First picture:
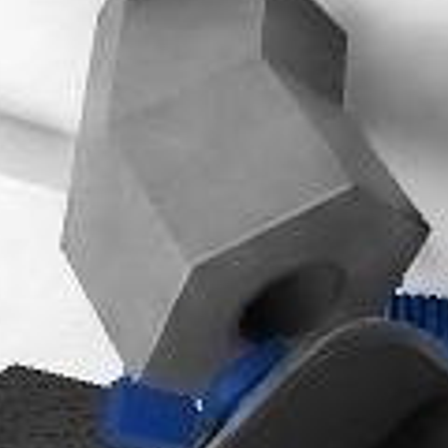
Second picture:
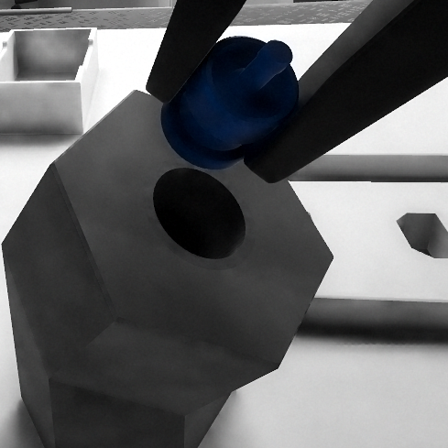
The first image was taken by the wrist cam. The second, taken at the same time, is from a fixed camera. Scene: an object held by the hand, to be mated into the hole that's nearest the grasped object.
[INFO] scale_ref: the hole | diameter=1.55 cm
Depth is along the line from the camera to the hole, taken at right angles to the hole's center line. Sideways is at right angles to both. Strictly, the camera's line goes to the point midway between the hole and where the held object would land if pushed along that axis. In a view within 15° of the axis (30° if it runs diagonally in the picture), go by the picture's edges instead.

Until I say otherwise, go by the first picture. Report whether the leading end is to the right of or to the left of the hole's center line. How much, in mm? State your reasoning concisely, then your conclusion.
Leading end at [241, 371], hole at [287, 306]
Gap along the axis ≈ 7.1 mm
Pushed straight in, it lands at [217, 331]
Its miss has a component of 72.3 px to the left
Scale that way ≈ 7.27 px/mm
Offset = 72.3 / 7.27 = 9.9 mm
Answer: 9.9 mm left

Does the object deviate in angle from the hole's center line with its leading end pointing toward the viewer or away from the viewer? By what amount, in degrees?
15° toward

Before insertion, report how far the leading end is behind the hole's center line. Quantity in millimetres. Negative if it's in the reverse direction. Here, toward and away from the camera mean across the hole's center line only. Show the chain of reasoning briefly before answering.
The first picture: leading end at [241, 371], hole at [287, 306]
The second picture: leading end at [206, 124], hole at [199, 211]
Let g be the gap along the axis, d the offset away from the first picture's camera, and s the offset to the right in the first picture
s ≈ -9.9 mm
In the first picture it looks 4.0 mm out along the axis: 0.88 g + 0.48 d + 0.01 s = 4.0
In the second picture it looks 9.9 mm out along the axis: 0.7 g - 0.7 d - 0.17 s = 9.9
Solving: g = 7.2 mm, d = -4.6 mm
Answer: -4.6

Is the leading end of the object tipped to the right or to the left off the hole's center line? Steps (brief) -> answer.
Leading end at [241, 371]
10 mm back along its center line: [288, 427]
If it were straight, that would be at [276, 429]
The difference has a component of 10.5 px to the right
At about 7.61 px/mm, that's 10.5 / 7.61 = 1.4 mm
Its tail end leans asin(1.4 / 10) = 8° that way, so its leading end points to the left
Answer: left

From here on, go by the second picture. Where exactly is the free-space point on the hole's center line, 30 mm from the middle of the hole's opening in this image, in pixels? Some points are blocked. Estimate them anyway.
[331, 85]

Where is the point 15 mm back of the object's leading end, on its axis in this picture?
[251, 79]

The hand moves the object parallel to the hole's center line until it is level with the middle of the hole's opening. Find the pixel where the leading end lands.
[183, 151]
